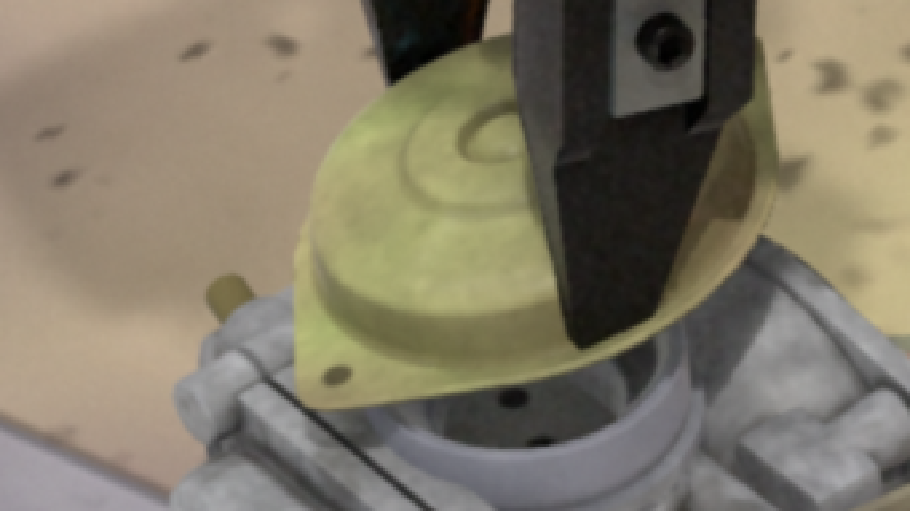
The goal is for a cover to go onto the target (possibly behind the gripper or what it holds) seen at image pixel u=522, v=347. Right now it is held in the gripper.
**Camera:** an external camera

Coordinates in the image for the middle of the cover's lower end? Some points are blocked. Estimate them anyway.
(535, 218)

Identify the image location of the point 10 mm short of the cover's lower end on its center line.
(509, 145)

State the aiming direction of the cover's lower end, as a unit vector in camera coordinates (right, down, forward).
[0.29, 0.74, 0.61]

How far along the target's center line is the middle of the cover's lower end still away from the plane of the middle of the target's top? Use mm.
9.5 mm

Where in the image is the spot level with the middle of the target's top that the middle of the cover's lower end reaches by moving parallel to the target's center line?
(541, 287)

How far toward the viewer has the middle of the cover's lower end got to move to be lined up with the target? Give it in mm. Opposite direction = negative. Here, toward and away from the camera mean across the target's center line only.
9.3

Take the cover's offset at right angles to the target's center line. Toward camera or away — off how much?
9.3 mm away from the camera.

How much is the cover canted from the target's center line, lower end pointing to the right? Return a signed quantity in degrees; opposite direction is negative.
11

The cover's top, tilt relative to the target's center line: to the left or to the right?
Left

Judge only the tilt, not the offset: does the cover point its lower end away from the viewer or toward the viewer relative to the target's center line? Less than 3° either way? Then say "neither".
neither
